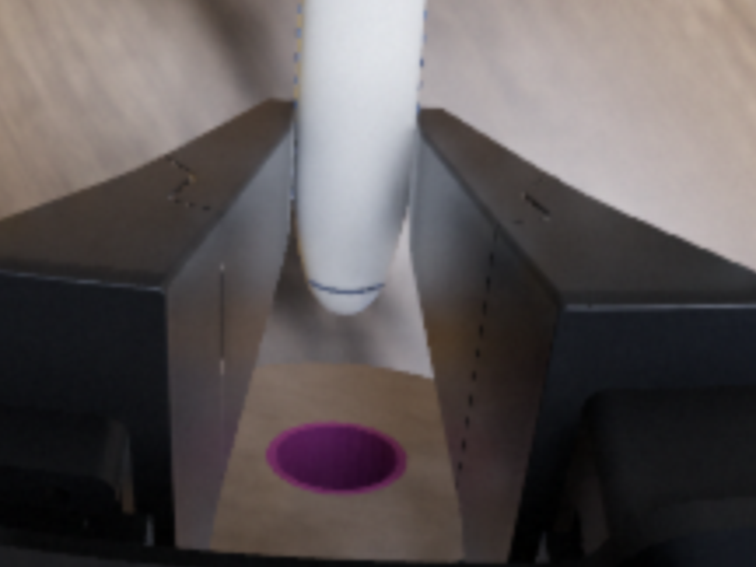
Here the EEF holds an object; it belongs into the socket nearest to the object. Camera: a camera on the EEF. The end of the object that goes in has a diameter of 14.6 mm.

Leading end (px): [343, 312]
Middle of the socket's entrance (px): [336, 456]
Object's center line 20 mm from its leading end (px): [349, 181]
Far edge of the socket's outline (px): [338, 426]
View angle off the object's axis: 60.1°
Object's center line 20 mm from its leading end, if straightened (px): [351, 177]
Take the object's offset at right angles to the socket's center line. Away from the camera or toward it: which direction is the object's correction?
Away from the camera.
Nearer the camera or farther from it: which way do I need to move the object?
Farther from it.
